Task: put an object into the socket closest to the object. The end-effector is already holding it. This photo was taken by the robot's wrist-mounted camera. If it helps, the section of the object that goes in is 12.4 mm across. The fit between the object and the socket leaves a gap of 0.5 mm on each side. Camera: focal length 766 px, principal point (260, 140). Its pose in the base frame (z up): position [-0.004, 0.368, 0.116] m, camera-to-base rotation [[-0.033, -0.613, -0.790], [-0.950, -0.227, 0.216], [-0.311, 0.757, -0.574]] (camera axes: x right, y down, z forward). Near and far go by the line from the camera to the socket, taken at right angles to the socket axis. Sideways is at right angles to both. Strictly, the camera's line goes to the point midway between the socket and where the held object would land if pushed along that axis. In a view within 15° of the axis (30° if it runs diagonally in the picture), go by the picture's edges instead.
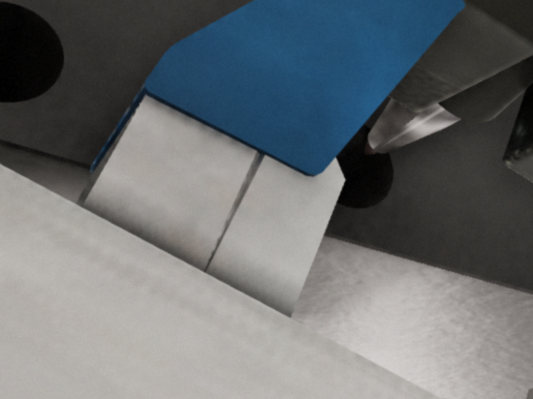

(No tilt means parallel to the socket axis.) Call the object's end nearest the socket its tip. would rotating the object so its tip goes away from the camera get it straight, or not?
yes
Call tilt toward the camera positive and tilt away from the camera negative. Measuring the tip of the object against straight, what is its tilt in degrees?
+3°
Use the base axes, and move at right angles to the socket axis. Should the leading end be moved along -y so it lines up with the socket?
no
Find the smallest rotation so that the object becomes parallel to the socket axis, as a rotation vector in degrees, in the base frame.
[-1, -3, 2]
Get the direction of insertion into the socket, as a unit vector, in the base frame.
[-0.89, 0.45, 0.00]
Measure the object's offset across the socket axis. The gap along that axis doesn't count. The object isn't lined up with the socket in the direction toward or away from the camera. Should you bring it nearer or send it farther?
Nearer
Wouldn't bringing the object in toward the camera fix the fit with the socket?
Yes
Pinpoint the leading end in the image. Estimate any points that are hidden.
(366, 152)
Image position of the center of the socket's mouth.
(348, 160)
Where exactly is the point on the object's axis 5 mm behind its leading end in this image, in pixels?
(387, 134)
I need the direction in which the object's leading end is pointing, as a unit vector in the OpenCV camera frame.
[-0.44, 0.47, 0.77]
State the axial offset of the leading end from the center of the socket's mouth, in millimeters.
0.3 mm
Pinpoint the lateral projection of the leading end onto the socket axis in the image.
(350, 159)
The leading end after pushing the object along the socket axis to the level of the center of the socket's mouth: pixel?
(365, 153)
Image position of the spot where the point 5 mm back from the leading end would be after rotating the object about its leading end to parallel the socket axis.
(386, 135)
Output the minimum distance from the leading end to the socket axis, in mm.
3.0 mm
